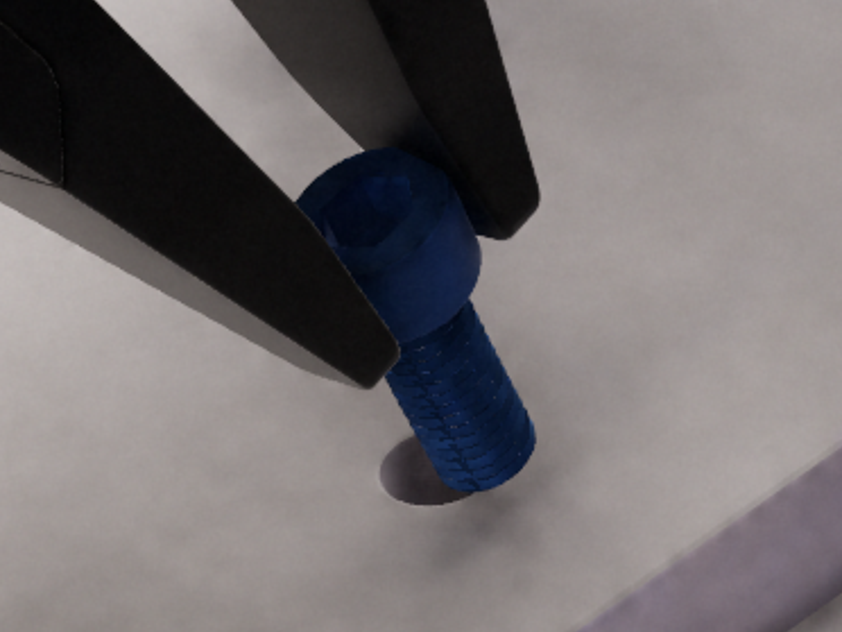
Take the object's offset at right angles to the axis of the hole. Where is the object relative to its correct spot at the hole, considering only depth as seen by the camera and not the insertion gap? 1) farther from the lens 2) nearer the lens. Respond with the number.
2
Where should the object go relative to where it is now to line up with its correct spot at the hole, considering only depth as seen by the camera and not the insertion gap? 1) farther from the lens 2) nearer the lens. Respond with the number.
1
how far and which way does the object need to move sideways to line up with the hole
4 mm left
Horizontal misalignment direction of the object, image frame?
right
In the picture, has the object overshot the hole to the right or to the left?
It has overshot to the right.
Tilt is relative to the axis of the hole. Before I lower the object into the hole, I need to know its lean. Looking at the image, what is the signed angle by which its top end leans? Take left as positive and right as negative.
11°
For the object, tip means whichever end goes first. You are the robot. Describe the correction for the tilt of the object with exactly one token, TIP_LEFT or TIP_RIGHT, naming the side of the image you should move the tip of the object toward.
TIP_LEFT
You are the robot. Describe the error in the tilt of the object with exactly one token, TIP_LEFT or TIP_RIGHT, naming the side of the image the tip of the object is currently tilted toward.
TIP_RIGHT
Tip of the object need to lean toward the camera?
Yes
